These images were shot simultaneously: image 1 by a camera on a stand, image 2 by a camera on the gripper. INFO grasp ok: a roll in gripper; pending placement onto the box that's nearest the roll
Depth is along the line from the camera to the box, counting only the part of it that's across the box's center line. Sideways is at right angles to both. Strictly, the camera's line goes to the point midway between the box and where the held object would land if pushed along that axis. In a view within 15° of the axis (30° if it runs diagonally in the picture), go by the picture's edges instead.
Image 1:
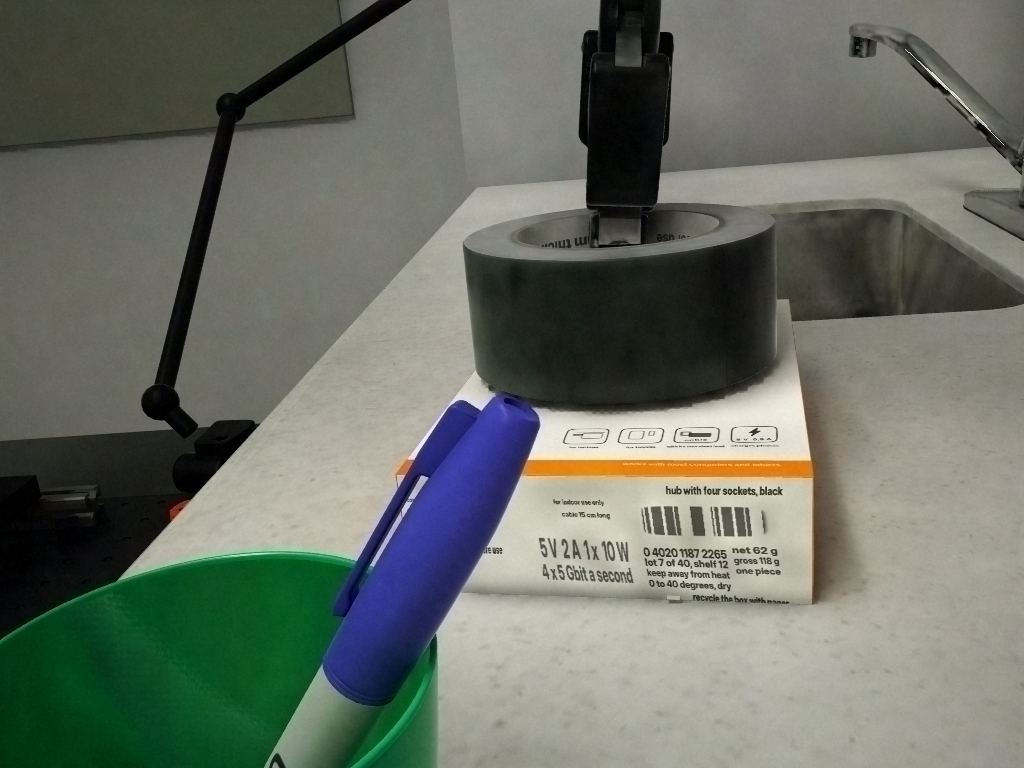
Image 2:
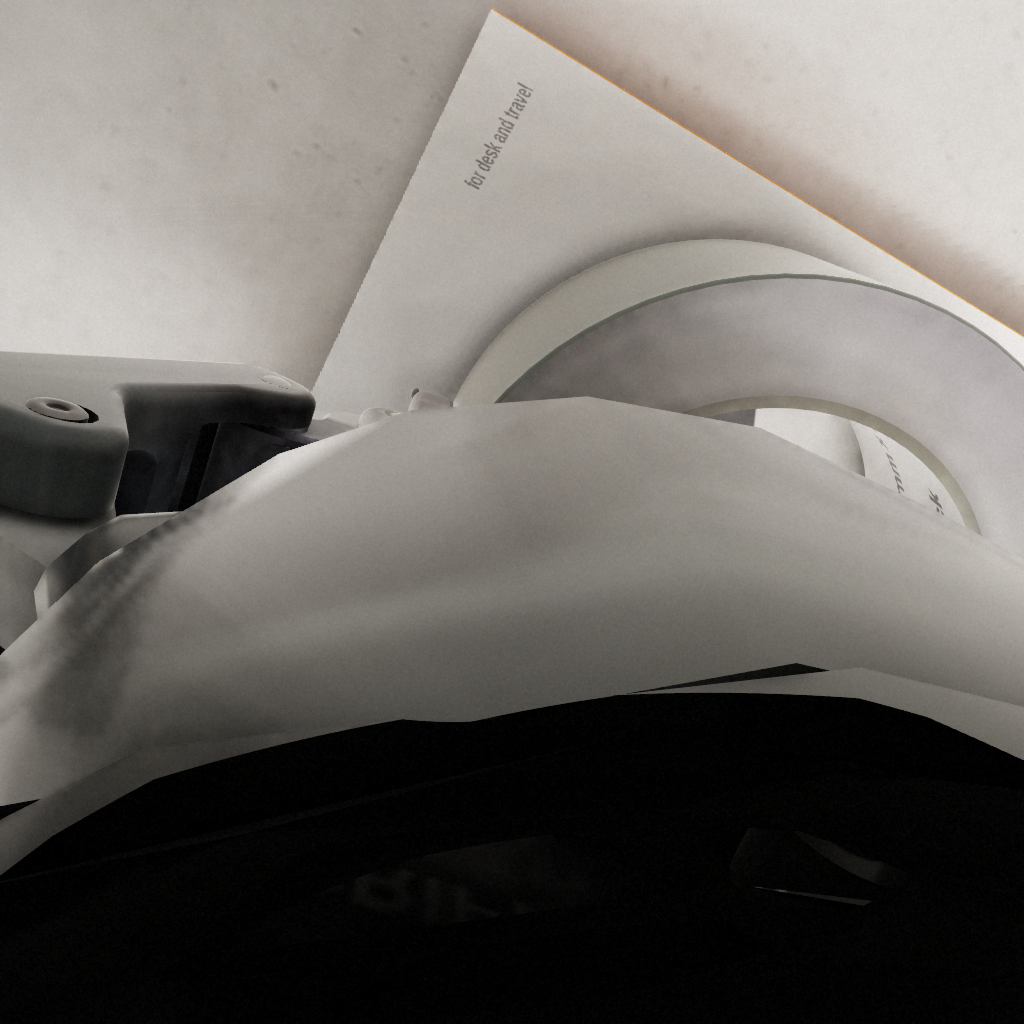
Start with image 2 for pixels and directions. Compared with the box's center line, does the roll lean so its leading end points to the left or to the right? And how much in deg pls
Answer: 0 degrees

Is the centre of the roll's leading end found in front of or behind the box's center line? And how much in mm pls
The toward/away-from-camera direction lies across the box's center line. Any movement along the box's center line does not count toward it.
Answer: In front, 7.5 mm

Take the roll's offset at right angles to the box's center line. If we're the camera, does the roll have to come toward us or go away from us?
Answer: away from us

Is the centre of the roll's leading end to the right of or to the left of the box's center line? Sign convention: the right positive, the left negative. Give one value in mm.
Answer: -8.0

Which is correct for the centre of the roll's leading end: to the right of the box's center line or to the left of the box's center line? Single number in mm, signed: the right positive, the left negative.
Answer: -8.0

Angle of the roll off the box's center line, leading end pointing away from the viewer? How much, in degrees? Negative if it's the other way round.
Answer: 1
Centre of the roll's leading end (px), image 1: (623, 354)
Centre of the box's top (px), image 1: (629, 369)
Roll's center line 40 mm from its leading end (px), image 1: (617, 253)
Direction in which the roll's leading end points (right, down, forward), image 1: [0.09, 0.95, 0.31]
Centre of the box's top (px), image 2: (736, 514)
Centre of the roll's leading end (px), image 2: (692, 512)
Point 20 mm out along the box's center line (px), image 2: (761, 552)
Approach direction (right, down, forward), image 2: [-0.03, -0.39, 0.92]
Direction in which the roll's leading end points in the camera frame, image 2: [-0.01, -0.38, 0.92]
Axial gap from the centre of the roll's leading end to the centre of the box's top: 3.1 mm
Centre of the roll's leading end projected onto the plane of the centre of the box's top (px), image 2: (690, 506)
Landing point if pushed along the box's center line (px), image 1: (623, 361)
